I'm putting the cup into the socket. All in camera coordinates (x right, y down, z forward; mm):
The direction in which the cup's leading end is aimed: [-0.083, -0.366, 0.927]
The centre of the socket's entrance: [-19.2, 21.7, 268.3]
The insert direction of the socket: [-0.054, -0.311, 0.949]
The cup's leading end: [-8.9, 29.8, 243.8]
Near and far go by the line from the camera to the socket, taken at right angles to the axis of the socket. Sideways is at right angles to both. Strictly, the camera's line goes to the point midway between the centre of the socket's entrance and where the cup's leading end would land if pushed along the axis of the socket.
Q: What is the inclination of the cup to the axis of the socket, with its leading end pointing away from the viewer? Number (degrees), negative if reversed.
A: -3.4
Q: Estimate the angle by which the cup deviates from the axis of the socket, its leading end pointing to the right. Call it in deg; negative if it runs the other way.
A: -1.7
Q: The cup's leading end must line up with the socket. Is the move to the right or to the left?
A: left
